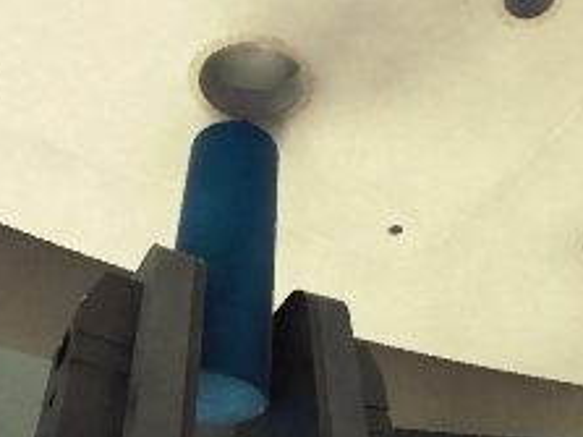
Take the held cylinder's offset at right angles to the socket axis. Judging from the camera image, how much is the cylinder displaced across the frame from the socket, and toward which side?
2 mm toward the left
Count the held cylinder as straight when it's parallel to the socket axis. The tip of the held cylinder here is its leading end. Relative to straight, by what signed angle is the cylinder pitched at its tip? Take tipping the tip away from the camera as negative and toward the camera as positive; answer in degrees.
-4°
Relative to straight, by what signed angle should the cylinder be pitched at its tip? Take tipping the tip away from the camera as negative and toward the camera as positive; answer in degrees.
+4°
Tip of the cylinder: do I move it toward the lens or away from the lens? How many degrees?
Toward the lens, 4°
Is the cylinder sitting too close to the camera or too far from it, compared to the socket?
Too far
